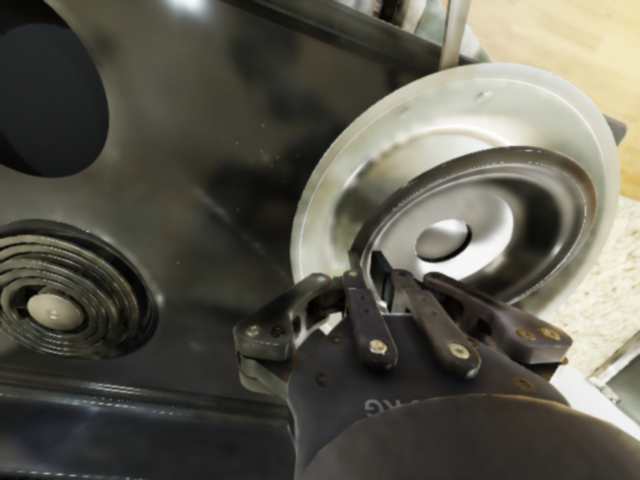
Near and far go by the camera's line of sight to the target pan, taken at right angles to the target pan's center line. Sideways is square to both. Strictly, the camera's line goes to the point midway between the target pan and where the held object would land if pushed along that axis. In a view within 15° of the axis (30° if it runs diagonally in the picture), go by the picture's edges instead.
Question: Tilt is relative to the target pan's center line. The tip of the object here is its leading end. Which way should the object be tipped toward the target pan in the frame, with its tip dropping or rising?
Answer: dropping

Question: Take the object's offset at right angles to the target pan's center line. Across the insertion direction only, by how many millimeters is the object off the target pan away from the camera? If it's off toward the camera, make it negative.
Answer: -23.9 mm

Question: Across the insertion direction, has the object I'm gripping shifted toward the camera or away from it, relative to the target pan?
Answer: It has shifted toward the camera.

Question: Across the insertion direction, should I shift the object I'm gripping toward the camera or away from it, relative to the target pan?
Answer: I should shift it away from the camera.

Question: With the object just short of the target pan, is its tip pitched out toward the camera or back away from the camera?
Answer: Out toward the camera

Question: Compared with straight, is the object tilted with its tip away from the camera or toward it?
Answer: It's tilted with its tip toward the camera.

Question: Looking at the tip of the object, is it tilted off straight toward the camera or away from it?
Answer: Toward

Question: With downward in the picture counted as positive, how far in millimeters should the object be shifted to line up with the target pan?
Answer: +3.5 mm
